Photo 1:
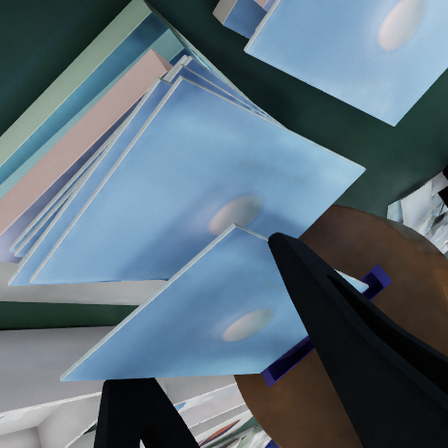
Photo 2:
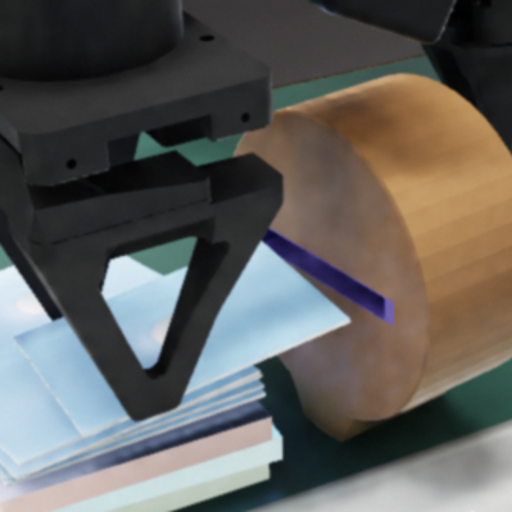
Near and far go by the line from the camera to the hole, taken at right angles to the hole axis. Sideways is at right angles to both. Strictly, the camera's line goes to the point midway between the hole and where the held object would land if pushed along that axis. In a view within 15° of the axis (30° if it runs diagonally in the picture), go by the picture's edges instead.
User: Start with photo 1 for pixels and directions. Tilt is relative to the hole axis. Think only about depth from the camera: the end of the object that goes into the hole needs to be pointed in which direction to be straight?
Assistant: Toward the camera

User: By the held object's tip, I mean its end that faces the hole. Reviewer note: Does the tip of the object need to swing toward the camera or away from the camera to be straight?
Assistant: The tip needs to swing 4.8° toward the camera.

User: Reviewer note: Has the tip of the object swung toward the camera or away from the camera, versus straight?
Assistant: The tip has swung 4.8° away from the camera.

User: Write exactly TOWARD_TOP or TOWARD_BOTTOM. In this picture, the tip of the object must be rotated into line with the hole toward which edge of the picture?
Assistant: TOWARD_TOP

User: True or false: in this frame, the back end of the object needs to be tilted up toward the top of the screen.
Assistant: False

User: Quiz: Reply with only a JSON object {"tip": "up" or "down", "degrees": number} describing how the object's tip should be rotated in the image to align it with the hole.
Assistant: {"tip": "up", "degrees": 9.5}
